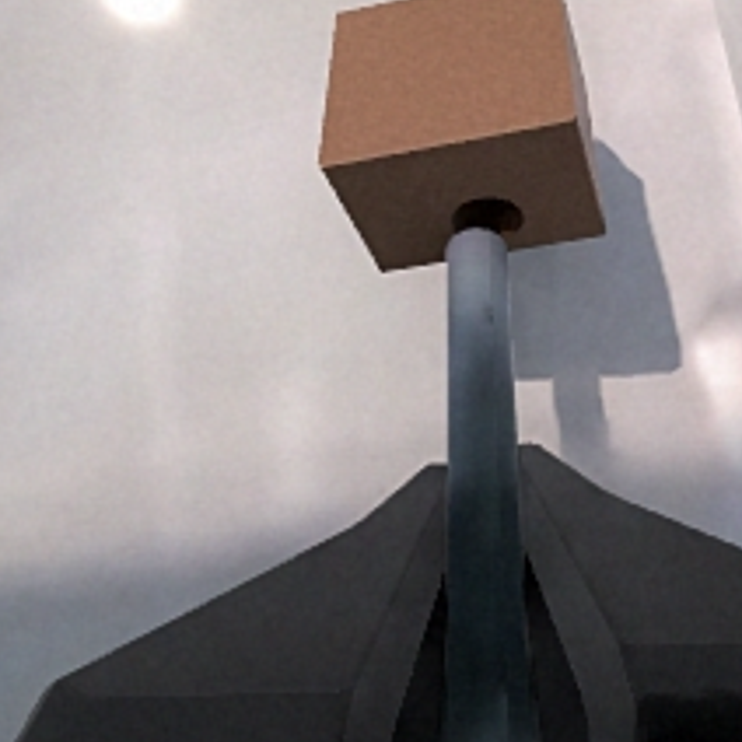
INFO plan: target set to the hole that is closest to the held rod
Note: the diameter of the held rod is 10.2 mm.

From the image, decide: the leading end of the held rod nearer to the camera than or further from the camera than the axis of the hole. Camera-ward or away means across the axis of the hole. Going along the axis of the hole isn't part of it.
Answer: further

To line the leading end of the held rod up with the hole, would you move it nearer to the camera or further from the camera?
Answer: nearer

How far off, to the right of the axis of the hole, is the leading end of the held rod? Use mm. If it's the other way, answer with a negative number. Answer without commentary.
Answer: -2

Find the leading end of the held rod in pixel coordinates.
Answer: (476, 245)

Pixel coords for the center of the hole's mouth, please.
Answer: (487, 220)

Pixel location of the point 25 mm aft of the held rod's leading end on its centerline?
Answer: (480, 378)

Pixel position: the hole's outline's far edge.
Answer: (488, 241)

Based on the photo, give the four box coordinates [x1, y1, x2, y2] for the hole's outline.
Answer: [451, 197, 524, 241]

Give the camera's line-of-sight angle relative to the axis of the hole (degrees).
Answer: 52.6

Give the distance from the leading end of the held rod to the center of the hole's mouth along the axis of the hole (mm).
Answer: 1

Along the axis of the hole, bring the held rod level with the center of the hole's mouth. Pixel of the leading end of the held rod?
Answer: (476, 239)

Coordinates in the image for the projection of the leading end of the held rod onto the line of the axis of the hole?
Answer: (487, 225)
